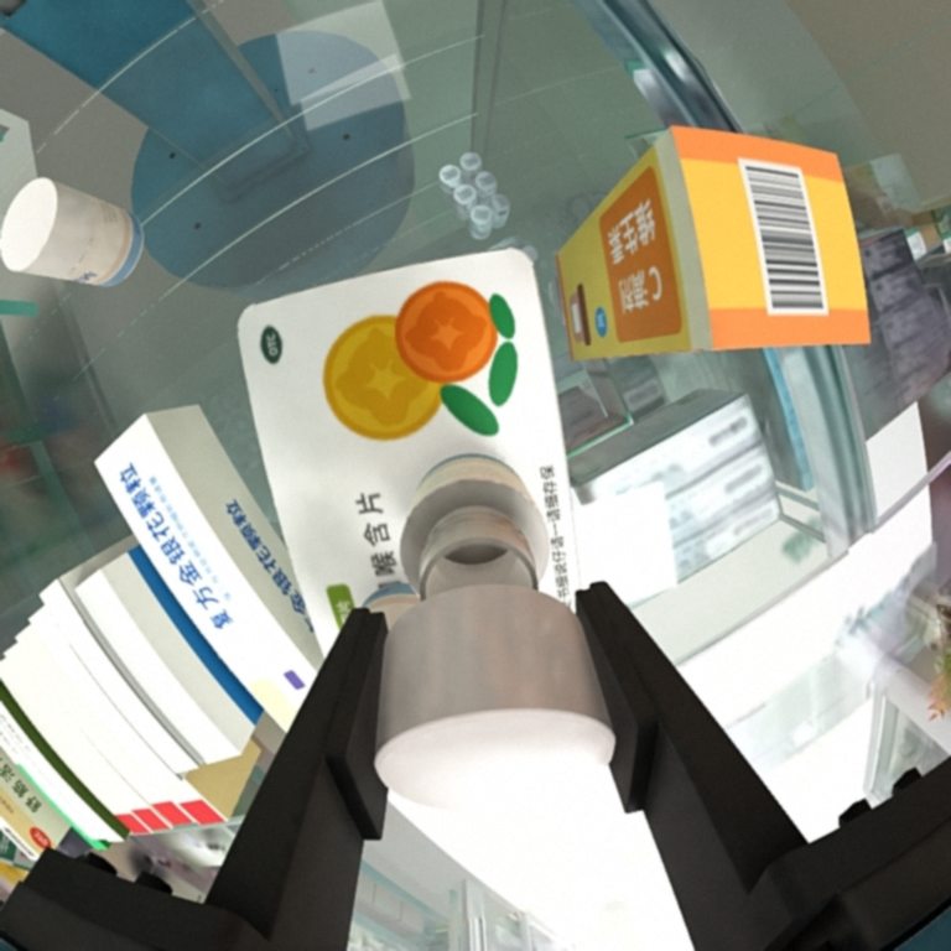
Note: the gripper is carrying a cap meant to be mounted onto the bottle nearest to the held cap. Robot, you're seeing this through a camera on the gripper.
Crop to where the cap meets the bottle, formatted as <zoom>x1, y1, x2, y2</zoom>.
<zoom>290, 490, 650, 850</zoom>
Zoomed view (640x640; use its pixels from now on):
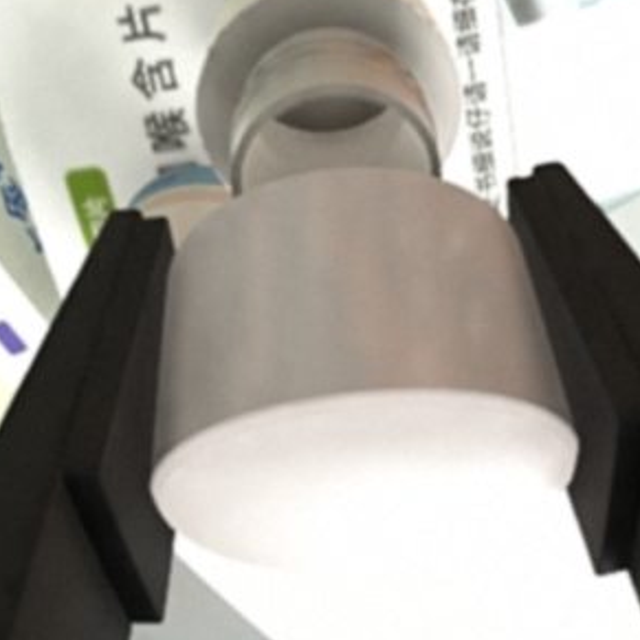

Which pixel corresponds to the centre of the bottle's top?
(336,182)

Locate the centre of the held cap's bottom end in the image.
(347,294)

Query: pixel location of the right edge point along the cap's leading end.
(522,272)

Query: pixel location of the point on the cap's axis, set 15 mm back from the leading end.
(358,406)

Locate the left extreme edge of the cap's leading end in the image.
(170,306)

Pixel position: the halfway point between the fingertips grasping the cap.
(346,276)

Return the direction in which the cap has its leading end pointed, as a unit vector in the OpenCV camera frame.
[-0.06, -0.50, 0.87]

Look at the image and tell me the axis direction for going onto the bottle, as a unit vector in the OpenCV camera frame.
[-0.03, -0.21, 0.98]

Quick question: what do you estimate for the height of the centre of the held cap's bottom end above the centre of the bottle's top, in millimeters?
13

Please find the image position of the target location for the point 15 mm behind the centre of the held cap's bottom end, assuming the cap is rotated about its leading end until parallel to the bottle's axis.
(355,377)

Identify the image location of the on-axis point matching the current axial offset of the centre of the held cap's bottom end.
(341,233)

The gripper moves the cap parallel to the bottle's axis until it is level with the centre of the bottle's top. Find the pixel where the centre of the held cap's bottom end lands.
(341,239)

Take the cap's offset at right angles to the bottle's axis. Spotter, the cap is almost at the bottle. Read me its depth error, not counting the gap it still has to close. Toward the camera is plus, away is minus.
-8 mm

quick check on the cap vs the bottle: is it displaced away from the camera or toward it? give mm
away from the camera, 8 mm

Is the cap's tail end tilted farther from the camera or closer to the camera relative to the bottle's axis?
farther

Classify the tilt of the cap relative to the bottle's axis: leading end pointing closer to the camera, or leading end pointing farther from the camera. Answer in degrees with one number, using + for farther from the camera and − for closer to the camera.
-18
